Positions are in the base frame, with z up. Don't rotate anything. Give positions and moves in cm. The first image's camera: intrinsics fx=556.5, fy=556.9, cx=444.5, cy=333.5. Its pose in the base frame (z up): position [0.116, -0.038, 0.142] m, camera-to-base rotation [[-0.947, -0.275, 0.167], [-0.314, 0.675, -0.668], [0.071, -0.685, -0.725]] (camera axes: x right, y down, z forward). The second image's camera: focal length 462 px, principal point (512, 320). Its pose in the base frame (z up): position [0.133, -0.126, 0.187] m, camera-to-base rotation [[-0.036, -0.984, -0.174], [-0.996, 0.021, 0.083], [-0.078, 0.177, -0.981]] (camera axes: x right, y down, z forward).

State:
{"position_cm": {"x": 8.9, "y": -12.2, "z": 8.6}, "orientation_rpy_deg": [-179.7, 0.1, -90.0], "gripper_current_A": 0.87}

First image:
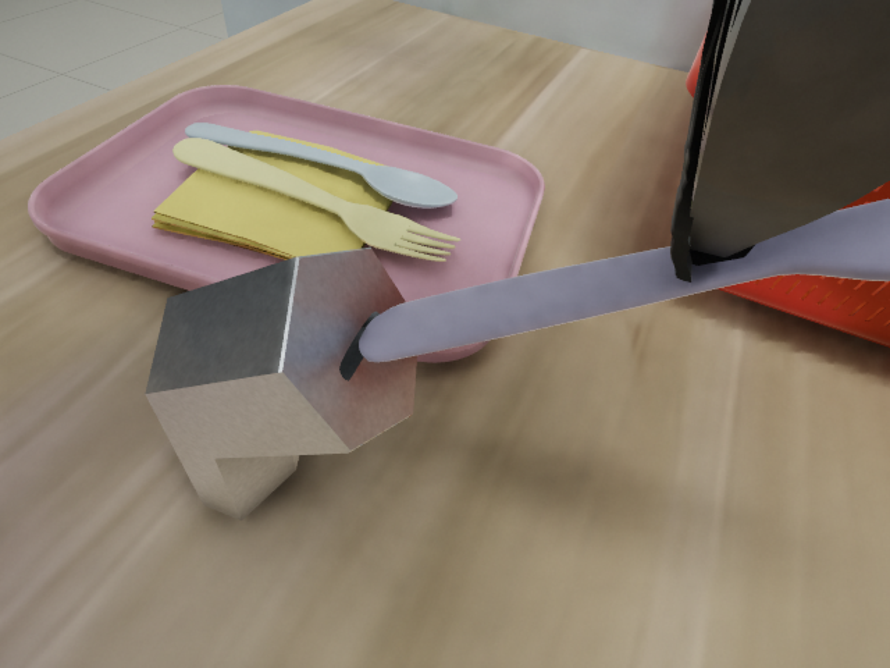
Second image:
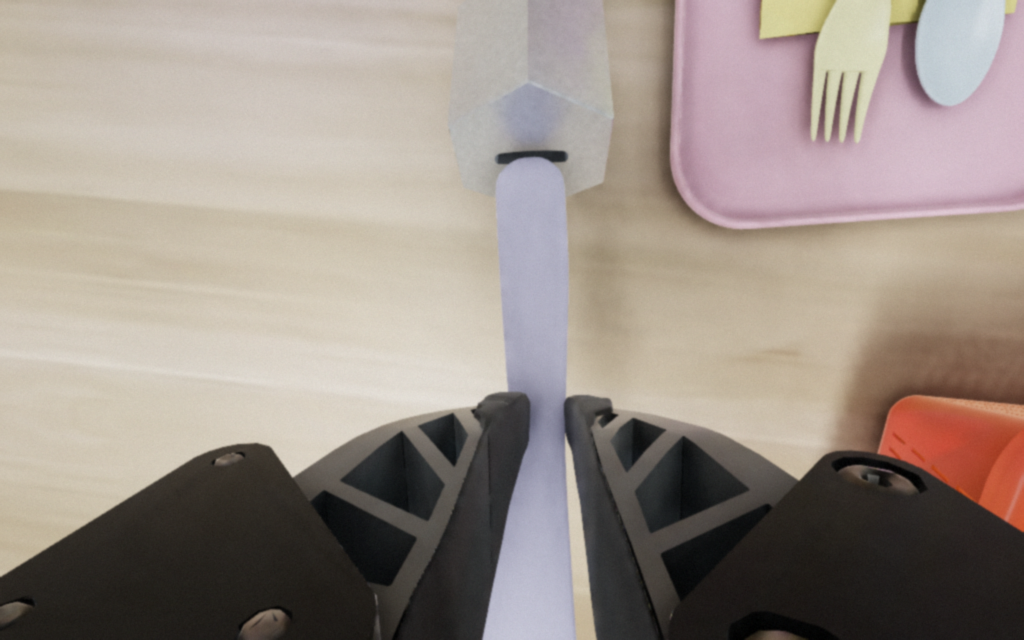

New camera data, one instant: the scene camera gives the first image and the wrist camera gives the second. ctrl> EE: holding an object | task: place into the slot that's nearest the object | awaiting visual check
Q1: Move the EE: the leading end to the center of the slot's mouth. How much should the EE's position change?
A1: {"x": 0.1, "y": 0.0, "z": -0.4}

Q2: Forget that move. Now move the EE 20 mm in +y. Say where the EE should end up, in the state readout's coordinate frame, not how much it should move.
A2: {"x": 8.9, "y": -10.2, "z": 8.6}

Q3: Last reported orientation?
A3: [-179.7, 0.1, -90.0]
